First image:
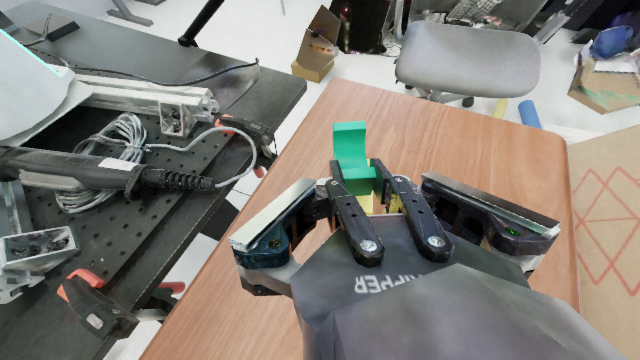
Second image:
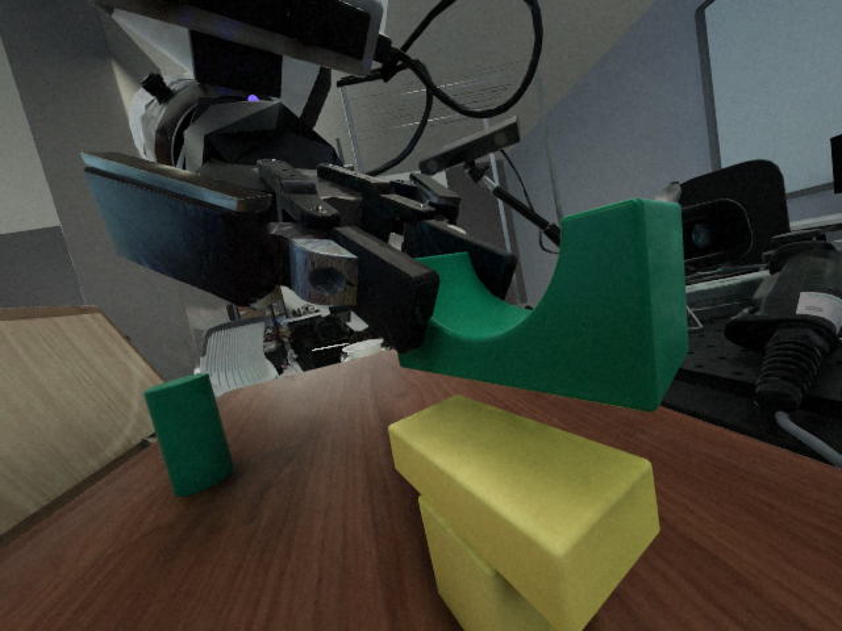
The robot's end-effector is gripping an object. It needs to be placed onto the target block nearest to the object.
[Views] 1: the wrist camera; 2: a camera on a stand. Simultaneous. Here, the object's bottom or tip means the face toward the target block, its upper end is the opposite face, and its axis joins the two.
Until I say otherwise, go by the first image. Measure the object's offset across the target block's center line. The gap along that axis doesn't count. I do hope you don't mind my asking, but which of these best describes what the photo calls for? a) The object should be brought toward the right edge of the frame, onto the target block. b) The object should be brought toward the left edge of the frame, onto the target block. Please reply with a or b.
a
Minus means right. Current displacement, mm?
10.7 mm
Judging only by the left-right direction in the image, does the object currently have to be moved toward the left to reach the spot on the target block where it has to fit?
No
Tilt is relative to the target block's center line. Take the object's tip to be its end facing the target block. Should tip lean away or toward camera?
away
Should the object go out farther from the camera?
No
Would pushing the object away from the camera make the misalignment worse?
Yes
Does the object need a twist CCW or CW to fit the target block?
It needs a 10° twist CW.
